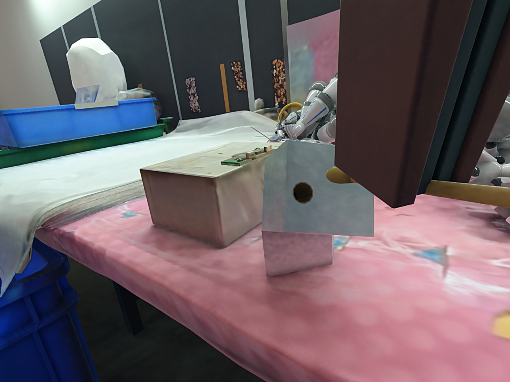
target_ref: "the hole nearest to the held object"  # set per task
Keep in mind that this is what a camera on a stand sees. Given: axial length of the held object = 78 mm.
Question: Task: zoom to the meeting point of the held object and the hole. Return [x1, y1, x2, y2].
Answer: [220, 100, 360, 240]
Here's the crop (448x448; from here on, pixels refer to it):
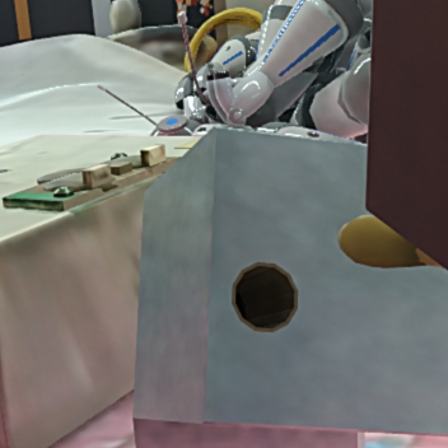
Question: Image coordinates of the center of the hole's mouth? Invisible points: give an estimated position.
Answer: (265, 297)
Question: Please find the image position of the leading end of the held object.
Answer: (348, 237)
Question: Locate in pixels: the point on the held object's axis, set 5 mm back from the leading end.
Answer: (376, 241)
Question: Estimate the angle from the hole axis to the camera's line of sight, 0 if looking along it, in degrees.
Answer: 22 degrees
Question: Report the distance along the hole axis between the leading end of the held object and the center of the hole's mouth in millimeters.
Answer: 33.8 mm
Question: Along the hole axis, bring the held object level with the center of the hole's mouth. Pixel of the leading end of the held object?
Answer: (231, 282)
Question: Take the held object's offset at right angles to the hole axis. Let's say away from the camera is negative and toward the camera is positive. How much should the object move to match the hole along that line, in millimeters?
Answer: -3.8 mm
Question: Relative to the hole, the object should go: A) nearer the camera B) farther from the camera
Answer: B
